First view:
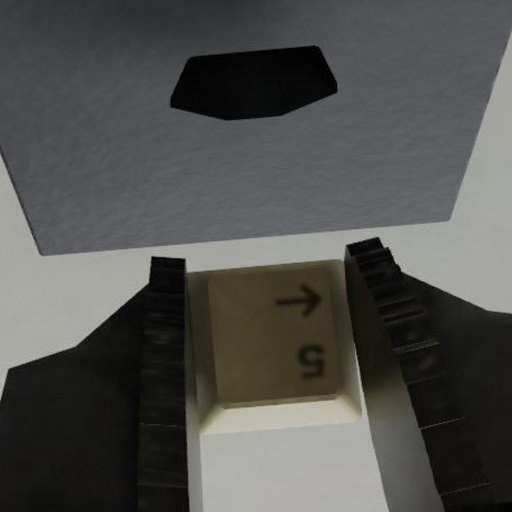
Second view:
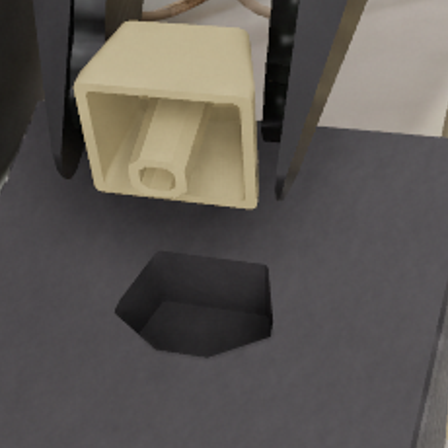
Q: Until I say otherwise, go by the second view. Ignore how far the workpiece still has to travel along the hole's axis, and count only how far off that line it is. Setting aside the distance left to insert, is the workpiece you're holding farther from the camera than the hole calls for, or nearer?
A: Farther
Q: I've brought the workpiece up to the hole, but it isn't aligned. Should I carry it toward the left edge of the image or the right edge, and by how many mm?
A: The right edge, 0.6 mm
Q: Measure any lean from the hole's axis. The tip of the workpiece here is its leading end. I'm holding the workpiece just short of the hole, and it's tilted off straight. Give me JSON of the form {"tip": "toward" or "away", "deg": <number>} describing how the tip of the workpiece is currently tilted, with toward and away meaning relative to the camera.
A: {"tip": "away", "deg": 3}
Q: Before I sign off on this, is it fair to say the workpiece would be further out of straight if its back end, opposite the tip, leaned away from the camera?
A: No
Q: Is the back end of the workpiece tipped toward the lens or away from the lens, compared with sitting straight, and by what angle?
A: Toward the lens, 3°
